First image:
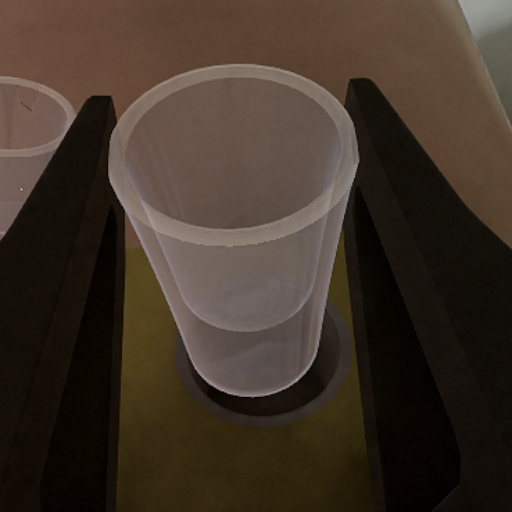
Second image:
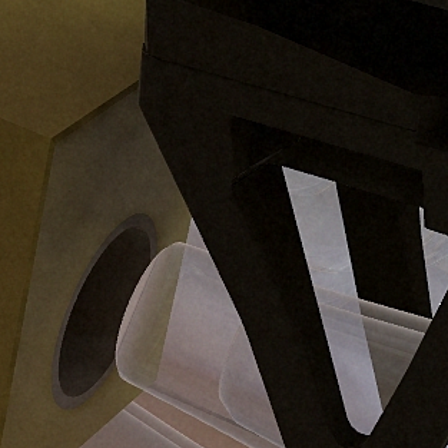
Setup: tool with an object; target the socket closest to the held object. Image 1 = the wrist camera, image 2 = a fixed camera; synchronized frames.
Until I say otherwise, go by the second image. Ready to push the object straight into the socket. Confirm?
Not yet. Shift the object 3.2 mm toward the bottom of the picture. Then guide it straight in.
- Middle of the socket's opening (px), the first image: (263, 345)
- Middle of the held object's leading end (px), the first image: (253, 340)
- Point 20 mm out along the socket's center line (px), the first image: (260, 287)
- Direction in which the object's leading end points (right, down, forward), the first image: [0.00, 0.59, 0.81]
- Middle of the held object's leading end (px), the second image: (148, 309)
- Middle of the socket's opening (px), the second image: (105, 312)
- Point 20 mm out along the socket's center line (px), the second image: (212, 358)
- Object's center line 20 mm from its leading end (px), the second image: (257, 355)
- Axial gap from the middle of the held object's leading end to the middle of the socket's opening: 6.6 mm
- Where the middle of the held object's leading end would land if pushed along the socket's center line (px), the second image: (113, 294)
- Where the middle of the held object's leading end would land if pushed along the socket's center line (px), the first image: (254, 358)
